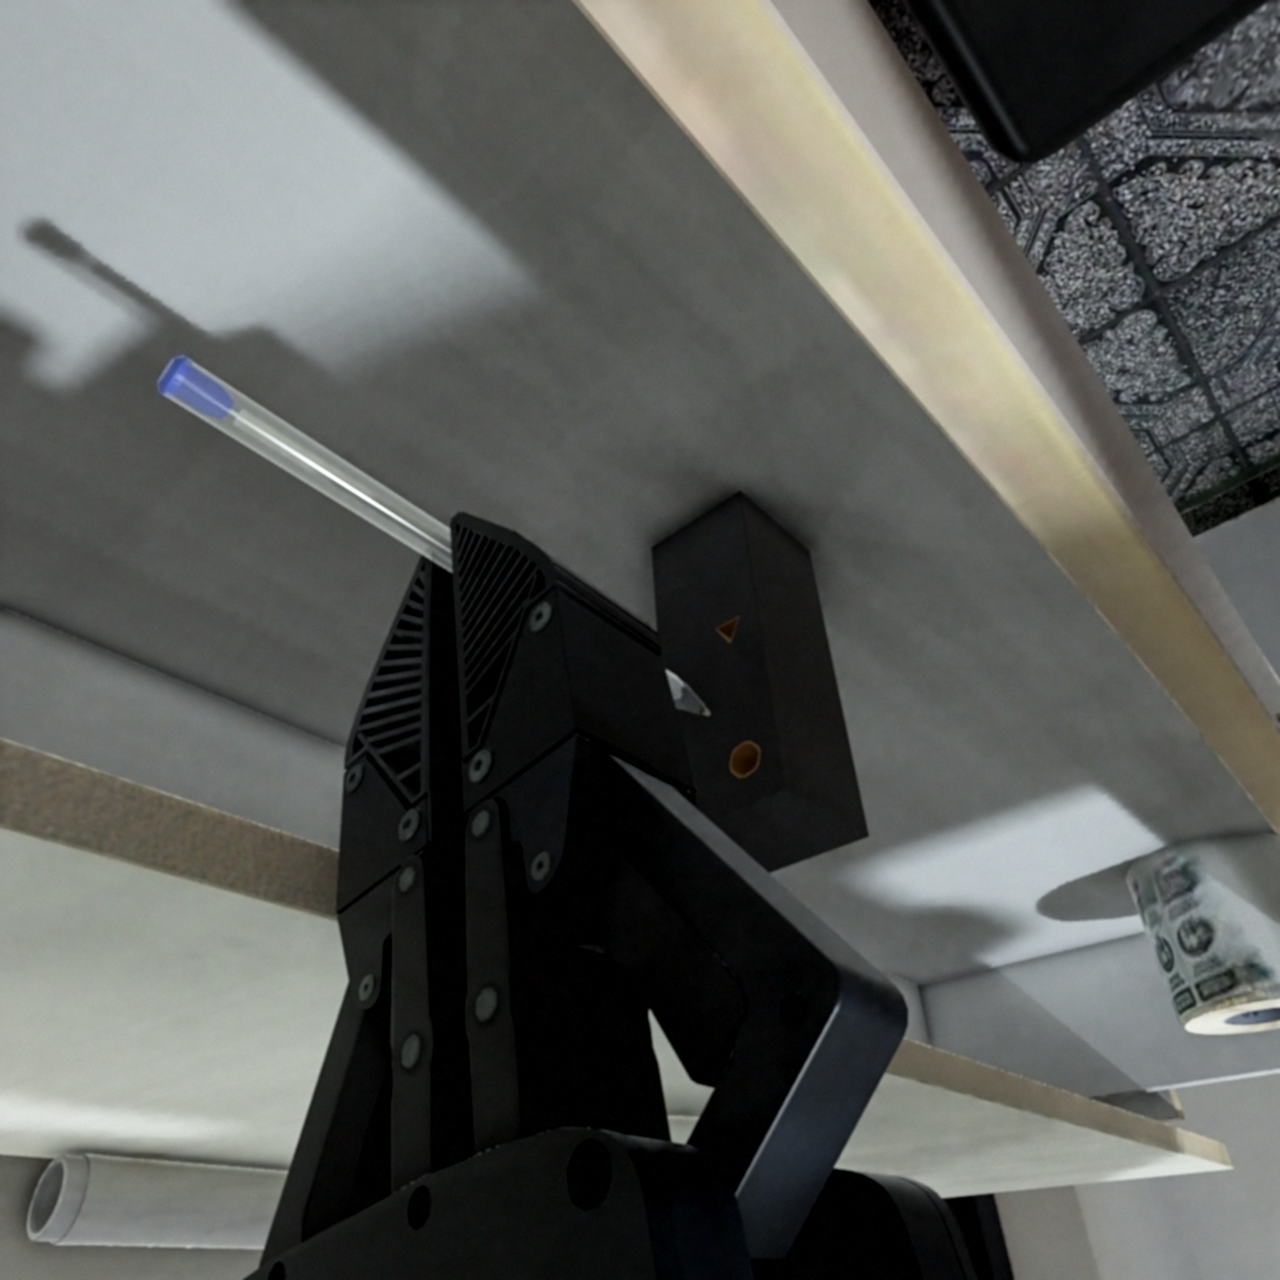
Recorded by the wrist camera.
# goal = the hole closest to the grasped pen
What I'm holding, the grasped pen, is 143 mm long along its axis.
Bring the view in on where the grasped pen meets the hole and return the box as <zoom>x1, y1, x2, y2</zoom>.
<zoom>640, 650, 790, 800</zoom>
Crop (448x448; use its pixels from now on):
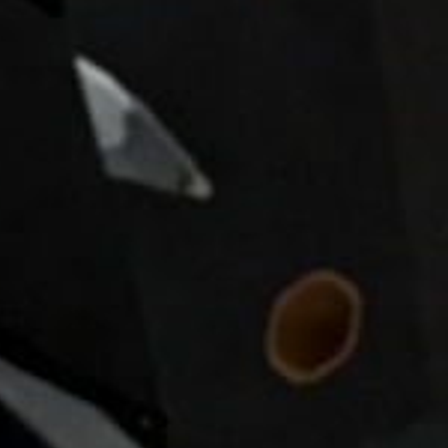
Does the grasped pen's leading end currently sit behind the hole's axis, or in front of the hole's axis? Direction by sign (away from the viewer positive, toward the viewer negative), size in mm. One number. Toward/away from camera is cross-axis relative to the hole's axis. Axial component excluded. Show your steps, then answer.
Leading end at (205, 191), hole at (312, 326)
Gap along the axis ≈ 14.2 mm
Pushed straight in, it lands at (304, 250)
Its miss has a component of 45.4 px away from the viewer
Scale that way ≈ 8.23 px/mm
Offset = 45.4 / 8.23 = 5.5 mm
Final answer: 5.5
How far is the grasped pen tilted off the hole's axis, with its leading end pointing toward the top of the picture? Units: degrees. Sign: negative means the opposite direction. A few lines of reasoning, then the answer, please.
Leading end at (205, 191)
10 mm back along its center line: (131, 144)
If it were straight, that would be at (132, 146)
The difference has a component of 1.7 px toward the top of the picture
At about 11.83 px/mm, that's 1.7 / 11.83 = 0.1 mm
Its rear end leans asin(0.1 / 10) = 1° that way, so its leading end points toward the bottom of the picture
Final answer: -1
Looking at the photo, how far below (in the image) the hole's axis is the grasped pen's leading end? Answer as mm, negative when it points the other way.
-5.4
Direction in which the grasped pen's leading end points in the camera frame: [0.68, 0.45, 0.59]
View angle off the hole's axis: 43°
